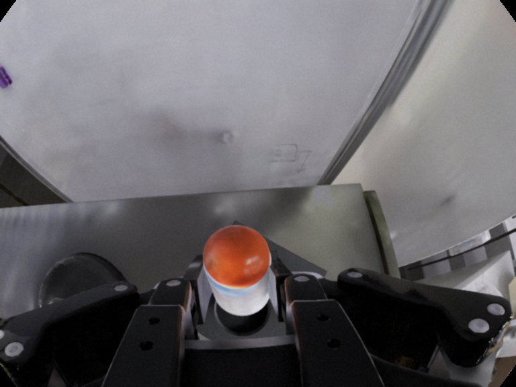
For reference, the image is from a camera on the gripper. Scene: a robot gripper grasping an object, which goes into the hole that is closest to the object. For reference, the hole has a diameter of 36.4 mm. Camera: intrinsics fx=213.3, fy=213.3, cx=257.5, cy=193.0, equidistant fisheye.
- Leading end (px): (242, 289)
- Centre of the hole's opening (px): (242, 309)
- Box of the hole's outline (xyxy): [214, 282, 270, 336]
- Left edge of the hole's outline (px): (214, 308)
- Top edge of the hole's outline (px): (242, 282)
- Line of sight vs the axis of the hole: 3°
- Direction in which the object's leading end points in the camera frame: [-0.01, 0.69, 0.72]

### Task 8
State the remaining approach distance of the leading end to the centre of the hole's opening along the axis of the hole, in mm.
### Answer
Hard to tell from nearly end-on: roughly 1 to 16 mm. A look from the side would settle it.
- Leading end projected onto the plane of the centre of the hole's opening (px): (242, 290)
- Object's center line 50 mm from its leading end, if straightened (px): (243, 285)

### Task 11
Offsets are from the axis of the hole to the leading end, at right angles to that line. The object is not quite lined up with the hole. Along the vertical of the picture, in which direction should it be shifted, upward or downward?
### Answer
Downward

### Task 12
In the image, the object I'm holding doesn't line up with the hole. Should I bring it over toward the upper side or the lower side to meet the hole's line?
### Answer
lower

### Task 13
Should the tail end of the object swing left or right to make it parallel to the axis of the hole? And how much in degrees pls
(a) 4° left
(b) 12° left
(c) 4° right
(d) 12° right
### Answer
c

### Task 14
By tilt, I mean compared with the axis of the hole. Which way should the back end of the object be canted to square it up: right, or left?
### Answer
It should be canted right.

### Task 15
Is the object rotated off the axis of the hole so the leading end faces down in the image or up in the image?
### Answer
Down

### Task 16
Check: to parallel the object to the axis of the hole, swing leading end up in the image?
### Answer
Yes
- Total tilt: 17°
